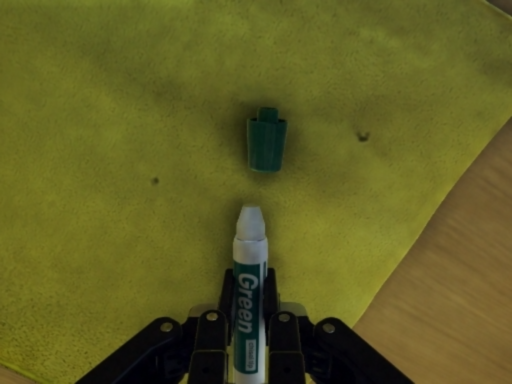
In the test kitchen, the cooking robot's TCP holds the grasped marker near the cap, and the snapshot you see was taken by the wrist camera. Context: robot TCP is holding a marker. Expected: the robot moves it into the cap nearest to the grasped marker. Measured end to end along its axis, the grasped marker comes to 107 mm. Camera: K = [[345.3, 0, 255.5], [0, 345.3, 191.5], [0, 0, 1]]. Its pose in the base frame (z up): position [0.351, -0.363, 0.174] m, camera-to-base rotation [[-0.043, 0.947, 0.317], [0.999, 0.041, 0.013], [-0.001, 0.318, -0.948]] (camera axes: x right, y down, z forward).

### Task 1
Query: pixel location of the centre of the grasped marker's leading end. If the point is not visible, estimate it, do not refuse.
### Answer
(251, 205)
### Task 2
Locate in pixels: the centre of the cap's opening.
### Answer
(265, 168)
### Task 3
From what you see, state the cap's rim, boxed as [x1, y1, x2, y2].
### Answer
[249, 164, 280, 172]
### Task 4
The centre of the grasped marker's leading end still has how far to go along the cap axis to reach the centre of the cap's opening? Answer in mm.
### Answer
19.6 mm
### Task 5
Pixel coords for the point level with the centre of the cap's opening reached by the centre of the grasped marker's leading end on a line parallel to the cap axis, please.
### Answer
(252, 167)
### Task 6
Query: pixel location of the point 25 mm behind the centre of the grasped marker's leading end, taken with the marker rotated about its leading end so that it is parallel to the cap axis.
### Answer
(249, 249)
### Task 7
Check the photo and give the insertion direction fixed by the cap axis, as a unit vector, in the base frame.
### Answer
[-1.00, 0.00, 0.01]
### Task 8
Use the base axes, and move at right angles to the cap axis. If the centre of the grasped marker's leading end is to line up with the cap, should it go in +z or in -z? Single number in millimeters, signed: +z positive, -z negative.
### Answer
0.2
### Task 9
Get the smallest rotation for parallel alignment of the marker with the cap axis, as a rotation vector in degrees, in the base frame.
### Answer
[0, 6, -2]
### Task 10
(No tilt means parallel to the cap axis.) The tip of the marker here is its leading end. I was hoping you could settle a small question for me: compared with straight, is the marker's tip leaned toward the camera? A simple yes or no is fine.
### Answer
No
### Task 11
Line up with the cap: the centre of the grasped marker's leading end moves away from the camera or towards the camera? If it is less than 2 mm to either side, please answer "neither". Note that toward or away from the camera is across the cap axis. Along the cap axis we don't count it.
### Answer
neither
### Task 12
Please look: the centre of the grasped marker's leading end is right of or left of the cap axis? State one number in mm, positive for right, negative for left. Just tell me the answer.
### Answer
-6.0
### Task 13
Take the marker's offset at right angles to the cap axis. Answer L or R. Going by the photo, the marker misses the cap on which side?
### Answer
L
